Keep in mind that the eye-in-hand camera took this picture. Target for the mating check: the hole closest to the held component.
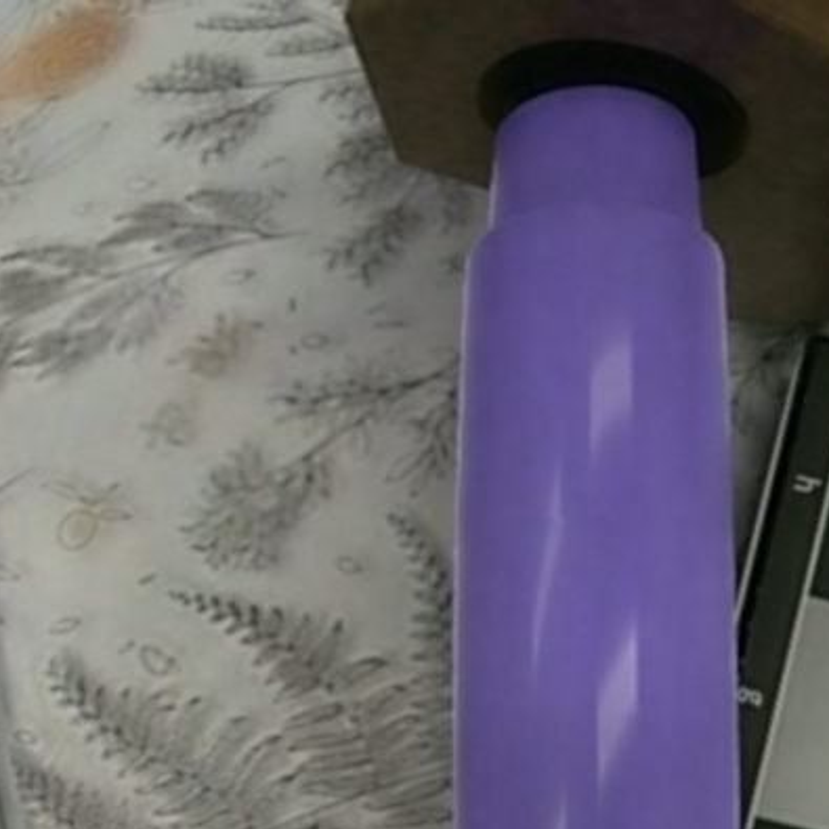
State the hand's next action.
Swing the held component's rear end 10.6° left and 3.2° away from the camera, pivoting on its leading end. Shift the held component 1.5 mm right. Then push it straight in.

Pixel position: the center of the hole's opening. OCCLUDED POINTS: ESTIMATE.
(612, 117)

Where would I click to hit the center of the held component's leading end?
(595, 135)

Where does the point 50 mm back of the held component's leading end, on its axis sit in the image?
(594, 479)

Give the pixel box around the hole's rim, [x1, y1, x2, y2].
[475, 39, 750, 183]

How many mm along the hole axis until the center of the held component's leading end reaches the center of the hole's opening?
3.1 mm

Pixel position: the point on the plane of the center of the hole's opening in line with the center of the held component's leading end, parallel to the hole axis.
(600, 117)

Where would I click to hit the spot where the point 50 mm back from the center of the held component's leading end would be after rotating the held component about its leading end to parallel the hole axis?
(512, 478)
